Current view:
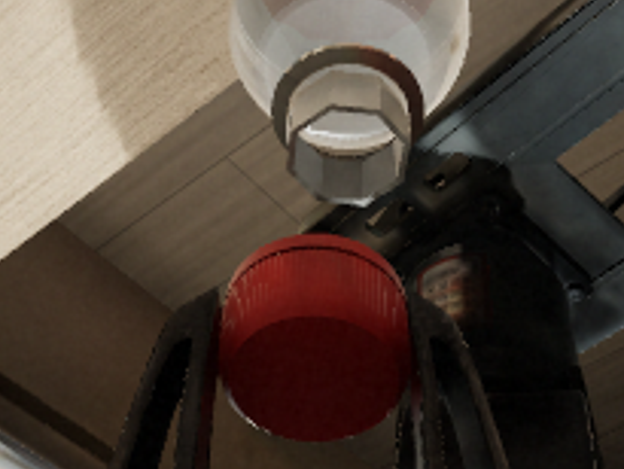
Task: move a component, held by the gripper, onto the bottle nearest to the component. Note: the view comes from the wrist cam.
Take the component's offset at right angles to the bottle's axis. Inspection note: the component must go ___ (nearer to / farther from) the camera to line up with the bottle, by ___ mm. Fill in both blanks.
Nearer to, 7.6 mm
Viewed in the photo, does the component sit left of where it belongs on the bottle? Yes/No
Yes
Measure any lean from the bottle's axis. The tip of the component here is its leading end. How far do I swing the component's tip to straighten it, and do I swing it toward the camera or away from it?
4.5°, toward the camera
